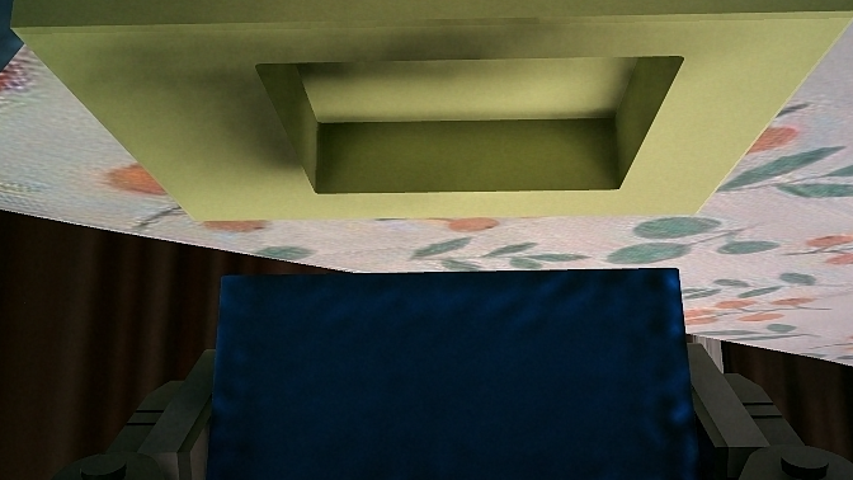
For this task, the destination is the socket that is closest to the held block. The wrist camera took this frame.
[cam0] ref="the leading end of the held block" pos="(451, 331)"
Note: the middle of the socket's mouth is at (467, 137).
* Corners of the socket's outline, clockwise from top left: (253, 63), (686, 55), (619, 189), (315, 194)
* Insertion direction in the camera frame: [0.00, -0.96, 0.29]
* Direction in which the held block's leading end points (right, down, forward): [-0.01, -0.92, 0.38]
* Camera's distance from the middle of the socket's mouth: 17.6 cm
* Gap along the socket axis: 36 mm
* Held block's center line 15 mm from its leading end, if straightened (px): (452, 423)
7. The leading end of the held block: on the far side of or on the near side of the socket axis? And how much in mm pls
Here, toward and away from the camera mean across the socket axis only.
Near side, 3 mm
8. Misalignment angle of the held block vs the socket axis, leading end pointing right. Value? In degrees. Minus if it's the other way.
0
